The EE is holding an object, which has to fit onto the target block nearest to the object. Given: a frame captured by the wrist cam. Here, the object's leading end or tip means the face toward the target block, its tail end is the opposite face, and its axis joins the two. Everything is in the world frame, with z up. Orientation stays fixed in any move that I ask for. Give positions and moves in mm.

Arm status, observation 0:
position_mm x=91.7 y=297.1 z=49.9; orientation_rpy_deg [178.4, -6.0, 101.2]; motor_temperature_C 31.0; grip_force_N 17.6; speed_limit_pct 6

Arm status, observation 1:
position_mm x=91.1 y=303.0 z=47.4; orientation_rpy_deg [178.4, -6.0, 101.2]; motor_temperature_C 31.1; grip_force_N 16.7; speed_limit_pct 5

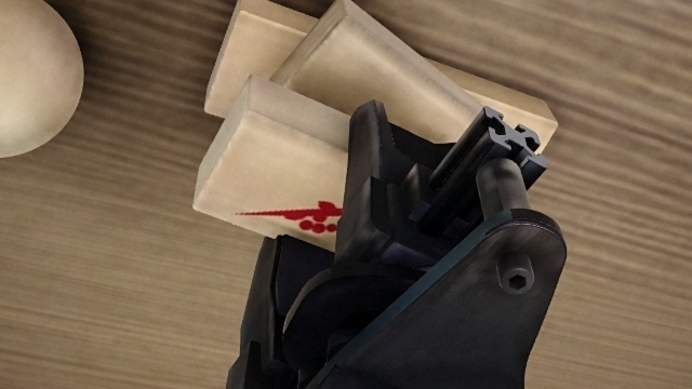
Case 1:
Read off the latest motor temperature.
31.1 C
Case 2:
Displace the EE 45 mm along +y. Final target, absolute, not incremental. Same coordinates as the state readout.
x=91.1 y=348.0 z=47.4
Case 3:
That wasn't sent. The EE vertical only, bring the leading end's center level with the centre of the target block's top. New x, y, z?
x=91.1 y=303.0 z=33.9
